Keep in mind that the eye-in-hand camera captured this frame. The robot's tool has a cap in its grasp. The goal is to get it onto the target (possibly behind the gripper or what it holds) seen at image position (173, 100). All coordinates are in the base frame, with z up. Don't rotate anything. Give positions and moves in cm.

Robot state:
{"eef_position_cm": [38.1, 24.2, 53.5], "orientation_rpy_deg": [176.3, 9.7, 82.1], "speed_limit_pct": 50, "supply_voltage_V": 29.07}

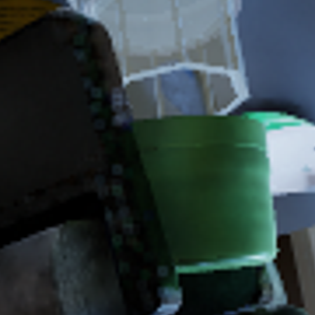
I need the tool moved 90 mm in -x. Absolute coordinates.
[29.1, 24.2, 53.5]
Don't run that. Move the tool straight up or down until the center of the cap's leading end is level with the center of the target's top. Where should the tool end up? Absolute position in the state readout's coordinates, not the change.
[38.1, 24.2, 53.0]
